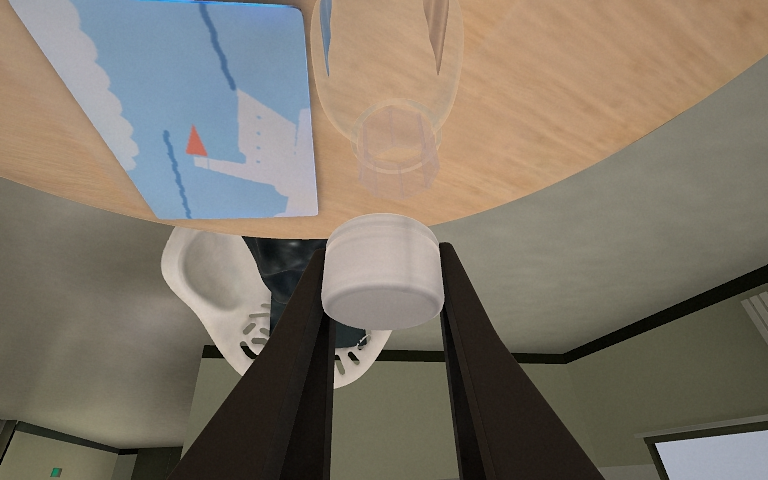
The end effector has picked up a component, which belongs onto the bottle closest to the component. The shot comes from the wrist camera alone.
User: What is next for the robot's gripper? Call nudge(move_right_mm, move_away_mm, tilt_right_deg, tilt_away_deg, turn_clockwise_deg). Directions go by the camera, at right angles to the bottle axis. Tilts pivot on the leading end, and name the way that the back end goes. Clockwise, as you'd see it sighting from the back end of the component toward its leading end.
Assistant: nudge(6.9, -1.1, 3, 0, 0)
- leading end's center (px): [382, 242]
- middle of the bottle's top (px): [398, 174]
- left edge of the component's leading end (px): [329, 244]
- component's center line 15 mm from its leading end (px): [382, 288]
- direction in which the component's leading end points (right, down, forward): [0.00, -0.84, 0.55]
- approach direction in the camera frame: [-0.06, -0.84, 0.55]
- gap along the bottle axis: 25 mm
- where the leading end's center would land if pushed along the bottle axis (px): [378, 178]
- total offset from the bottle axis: 7 mm
